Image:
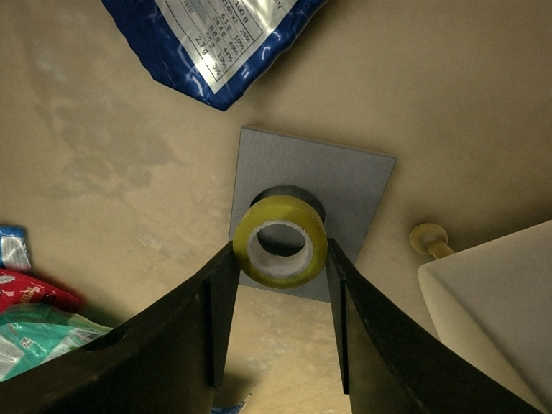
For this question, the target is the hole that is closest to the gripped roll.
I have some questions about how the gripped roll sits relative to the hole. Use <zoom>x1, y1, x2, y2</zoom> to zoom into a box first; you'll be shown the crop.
<zoom>160, 130, 320, 290</zoom>
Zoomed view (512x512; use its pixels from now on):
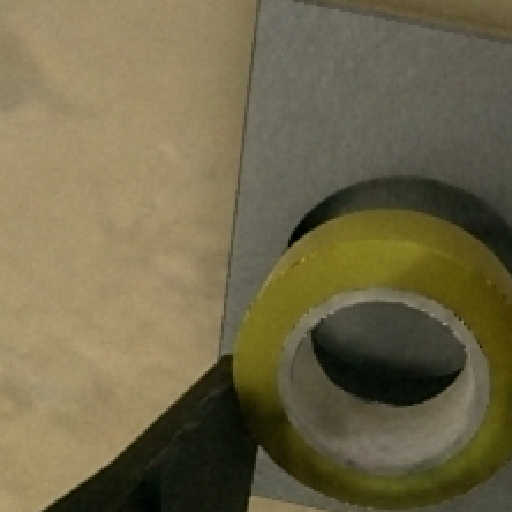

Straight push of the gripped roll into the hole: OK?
No. Tilt the gripped roll's rear end 4° away from the camera, pivoting on its leading end. Shift the gripped roll 2 mm right and 2 mm away from the camera. Then push it straight in.

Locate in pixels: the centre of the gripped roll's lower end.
(390, 337)

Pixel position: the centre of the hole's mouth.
(403, 298)

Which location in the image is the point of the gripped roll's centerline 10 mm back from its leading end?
(385, 364)

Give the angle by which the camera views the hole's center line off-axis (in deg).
28°

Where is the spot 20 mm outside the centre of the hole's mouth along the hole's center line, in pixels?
(397, 350)

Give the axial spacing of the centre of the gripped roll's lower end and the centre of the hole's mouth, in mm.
19 mm

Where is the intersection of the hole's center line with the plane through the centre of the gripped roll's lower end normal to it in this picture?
(398, 348)

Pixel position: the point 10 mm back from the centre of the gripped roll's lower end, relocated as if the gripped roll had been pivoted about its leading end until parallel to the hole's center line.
(386, 368)

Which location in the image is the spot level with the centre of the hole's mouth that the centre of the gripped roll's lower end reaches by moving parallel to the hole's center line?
(396, 289)
